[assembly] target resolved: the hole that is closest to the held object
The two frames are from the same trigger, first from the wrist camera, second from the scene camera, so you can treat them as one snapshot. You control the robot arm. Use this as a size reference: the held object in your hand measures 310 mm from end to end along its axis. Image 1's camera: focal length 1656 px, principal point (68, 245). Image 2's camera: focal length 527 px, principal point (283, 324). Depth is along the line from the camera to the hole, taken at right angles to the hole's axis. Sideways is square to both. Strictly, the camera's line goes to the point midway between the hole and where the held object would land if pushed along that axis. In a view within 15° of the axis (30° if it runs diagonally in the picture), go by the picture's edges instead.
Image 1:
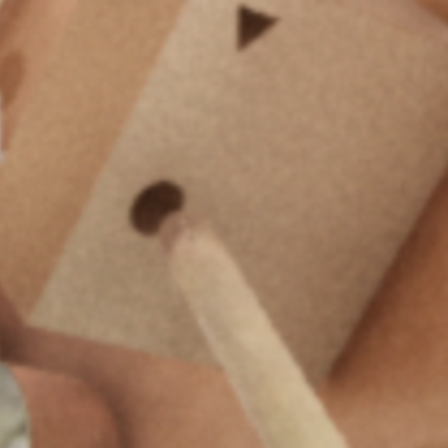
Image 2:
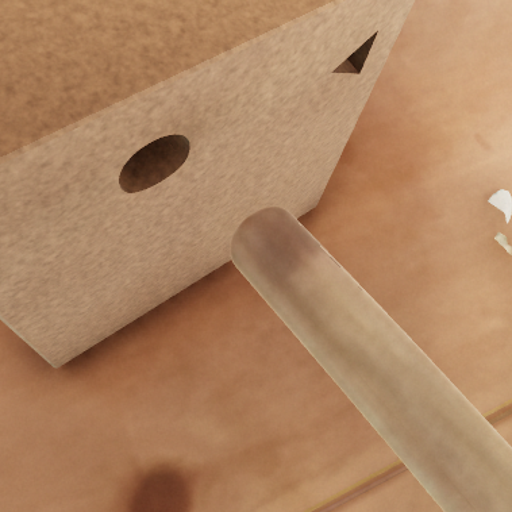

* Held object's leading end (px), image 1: (180, 229)
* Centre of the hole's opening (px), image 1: (157, 208)
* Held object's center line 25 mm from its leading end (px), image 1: (212, 285)
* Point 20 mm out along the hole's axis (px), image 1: (195, 254)
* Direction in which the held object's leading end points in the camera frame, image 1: [-0.19, -0.45, 0.87]
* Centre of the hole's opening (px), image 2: (155, 165)
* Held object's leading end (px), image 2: (250, 226)
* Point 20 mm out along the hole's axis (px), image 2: (226, 258)
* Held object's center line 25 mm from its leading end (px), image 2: (359, 347)
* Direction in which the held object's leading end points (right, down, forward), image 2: [-0.62, -0.72, 0.30]
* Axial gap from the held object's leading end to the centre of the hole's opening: 2.0 cm
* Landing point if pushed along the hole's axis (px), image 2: (176, 130)
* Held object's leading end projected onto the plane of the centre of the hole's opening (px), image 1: (143, 185)
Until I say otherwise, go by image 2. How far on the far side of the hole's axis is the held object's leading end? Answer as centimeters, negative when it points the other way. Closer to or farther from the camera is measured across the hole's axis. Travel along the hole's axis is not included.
-0.4
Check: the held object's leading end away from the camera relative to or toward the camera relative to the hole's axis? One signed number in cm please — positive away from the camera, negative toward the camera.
-0.4
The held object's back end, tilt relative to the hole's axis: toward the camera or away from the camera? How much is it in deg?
10 deg toward
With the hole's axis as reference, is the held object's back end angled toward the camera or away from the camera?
Toward
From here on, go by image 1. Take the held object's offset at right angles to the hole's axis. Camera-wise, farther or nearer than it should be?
Nearer
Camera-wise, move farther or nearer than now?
Farther
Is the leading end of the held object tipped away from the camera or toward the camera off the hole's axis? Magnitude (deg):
9 deg away
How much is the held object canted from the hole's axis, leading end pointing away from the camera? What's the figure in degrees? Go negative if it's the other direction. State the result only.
9
